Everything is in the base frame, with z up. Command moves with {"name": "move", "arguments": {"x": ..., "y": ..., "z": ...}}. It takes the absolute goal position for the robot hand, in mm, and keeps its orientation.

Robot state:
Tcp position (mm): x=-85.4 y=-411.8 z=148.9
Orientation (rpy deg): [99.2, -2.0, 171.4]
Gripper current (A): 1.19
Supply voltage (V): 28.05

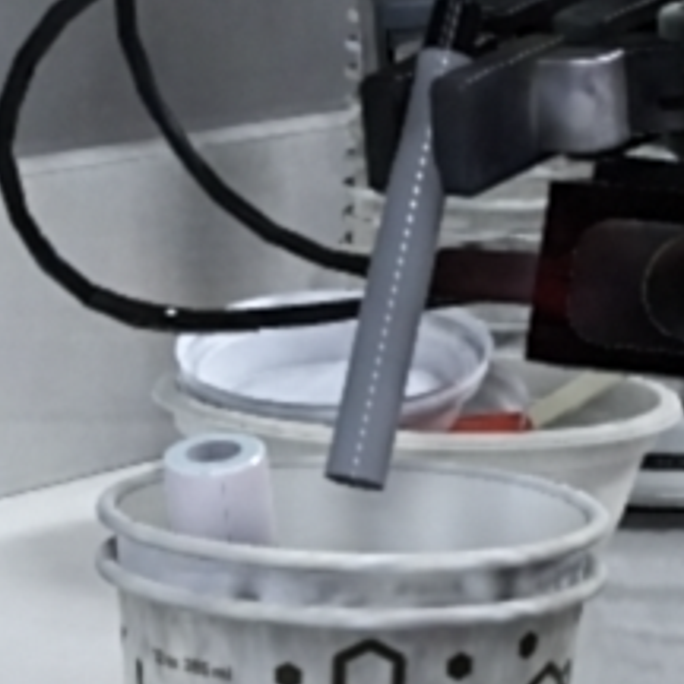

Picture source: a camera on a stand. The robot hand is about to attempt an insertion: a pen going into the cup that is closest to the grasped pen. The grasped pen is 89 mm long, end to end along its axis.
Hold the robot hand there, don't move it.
{"name": "move", "arguments": {"x": -85.4, "y": -411.8, "z": 148.9}}
